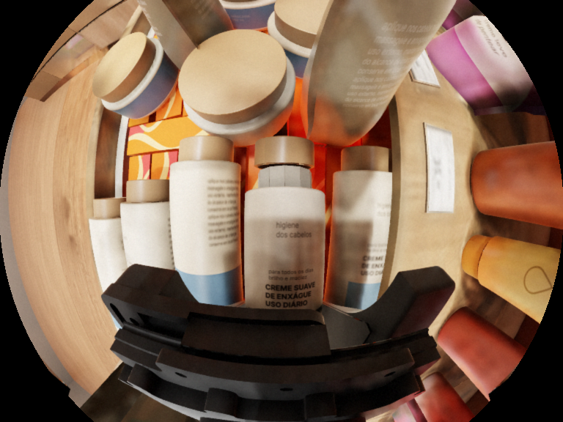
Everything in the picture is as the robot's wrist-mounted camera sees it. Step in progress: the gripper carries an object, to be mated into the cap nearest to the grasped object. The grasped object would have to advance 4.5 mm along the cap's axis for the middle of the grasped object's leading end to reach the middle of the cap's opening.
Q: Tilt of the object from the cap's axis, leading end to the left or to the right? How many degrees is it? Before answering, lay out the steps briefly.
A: Leading end at (284,173)
50 mm back along its center line: (284,240)
If it were straight, that would be at (284,239)
The difference has a component of 0.3 px to the right
At about 1.34 px/mm, that's 0.3 / 1.34 = 0.2 mm
Its back end leans asin(0.2 / 50) = 0° that way
Answer: 0°

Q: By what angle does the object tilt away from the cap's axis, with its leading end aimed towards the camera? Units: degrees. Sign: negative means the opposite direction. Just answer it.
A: -10

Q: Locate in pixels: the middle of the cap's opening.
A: (284,167)

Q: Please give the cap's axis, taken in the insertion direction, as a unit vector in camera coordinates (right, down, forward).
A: [0.01, -0.99, -0.10]

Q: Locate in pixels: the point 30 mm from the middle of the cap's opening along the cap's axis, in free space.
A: (283,206)

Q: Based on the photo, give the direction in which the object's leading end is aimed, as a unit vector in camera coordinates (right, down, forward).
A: [0.01, -1.00, 0.07]

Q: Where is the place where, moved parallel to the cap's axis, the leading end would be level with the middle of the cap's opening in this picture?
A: (284,167)

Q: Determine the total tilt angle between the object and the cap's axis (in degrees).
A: 10°
